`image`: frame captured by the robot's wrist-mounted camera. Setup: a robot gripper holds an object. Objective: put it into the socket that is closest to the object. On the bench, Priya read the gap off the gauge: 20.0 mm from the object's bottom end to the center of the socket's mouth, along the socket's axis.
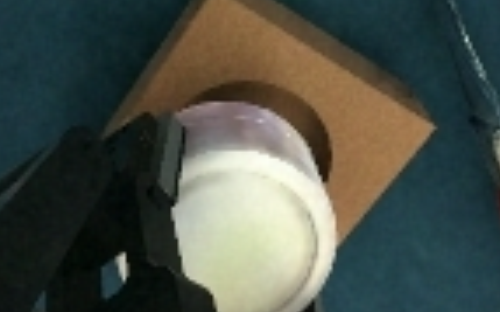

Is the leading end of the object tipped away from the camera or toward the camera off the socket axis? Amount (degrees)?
away, 2°
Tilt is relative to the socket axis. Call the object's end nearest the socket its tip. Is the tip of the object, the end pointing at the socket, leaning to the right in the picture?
No
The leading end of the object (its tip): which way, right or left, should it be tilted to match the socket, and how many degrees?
Right, 3°
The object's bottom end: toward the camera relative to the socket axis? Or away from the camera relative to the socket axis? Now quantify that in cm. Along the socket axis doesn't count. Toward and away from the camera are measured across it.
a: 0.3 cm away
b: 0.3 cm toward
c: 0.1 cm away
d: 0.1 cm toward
b
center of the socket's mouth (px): [245, 160]
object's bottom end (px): [222, 187]
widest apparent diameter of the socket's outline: 173 px
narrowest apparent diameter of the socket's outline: 152 px
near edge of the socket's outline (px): [244, 80]
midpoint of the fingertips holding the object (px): [218, 221]
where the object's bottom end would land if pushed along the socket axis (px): [222, 153]
